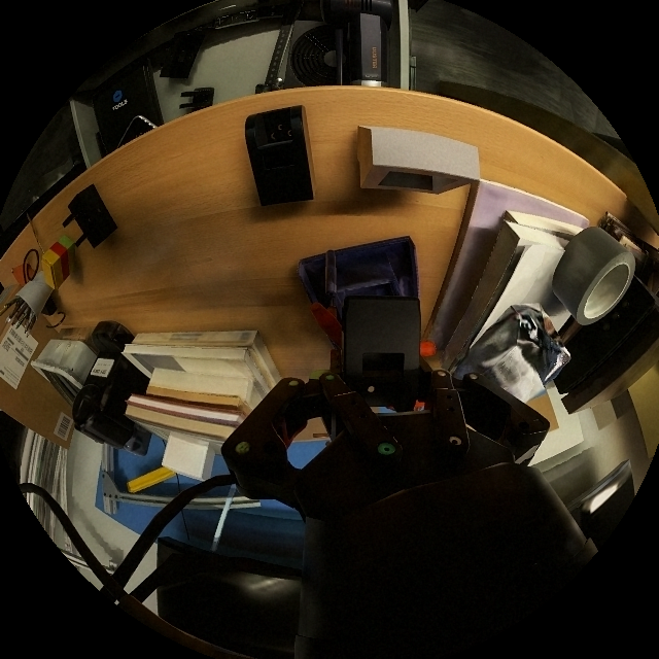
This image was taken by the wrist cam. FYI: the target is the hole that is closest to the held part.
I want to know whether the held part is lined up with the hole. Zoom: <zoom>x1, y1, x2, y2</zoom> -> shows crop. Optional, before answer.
<zoom>130, 90, 520, 480</zoom>
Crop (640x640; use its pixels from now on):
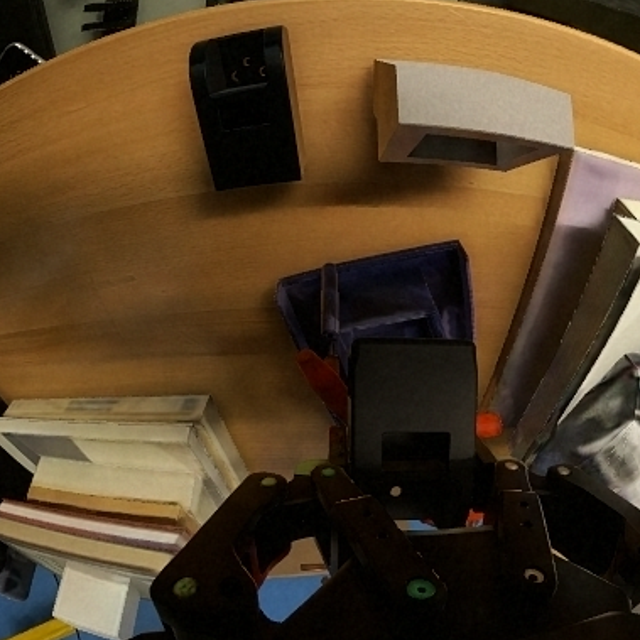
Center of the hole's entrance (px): [468, 151]
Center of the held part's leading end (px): [405, 342]
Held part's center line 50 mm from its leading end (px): [403, 466]
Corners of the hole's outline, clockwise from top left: [427, 133], [540, 148], [497, 165], [406, 157]
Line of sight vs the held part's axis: 85.0°
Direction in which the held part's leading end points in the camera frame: [0.00, -1.00, -0.04]
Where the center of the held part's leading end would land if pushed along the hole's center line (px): [405, 134]
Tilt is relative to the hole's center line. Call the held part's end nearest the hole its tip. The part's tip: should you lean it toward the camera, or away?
toward
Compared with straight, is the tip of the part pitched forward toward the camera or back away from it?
The tip is pitched back away from the camera.
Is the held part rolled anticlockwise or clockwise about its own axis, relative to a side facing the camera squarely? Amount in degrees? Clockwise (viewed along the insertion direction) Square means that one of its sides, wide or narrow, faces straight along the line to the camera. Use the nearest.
Clockwise, 10.1°
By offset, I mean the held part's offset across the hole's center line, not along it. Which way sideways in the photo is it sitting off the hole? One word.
left
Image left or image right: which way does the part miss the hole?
Image left
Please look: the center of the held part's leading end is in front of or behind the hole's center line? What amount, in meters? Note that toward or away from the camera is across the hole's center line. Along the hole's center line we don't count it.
Hard to tell from this view: somewhere between 0.032 m in front and 0.018 m in front. A closer look or another angle would help.
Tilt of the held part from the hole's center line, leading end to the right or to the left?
Left
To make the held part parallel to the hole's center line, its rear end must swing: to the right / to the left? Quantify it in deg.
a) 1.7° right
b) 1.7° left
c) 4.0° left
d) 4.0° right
c
